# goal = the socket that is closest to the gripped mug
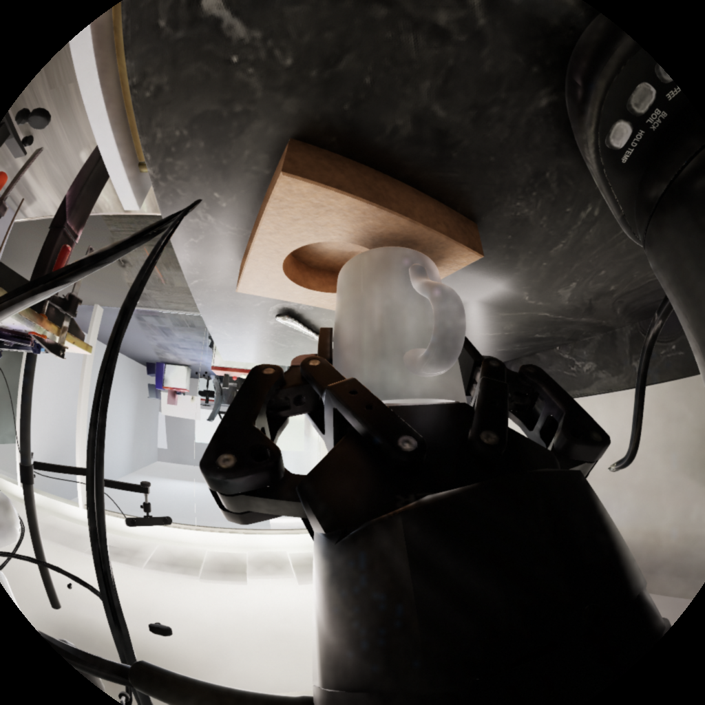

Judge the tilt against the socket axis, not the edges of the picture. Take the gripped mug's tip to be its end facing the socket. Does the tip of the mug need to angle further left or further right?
Further right

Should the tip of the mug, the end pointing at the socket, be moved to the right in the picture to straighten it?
Yes

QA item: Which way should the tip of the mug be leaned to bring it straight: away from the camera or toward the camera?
The tip should be leaned 8° toward the camera.

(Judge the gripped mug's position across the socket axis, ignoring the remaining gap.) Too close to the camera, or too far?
Too close.

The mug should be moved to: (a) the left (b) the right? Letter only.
a
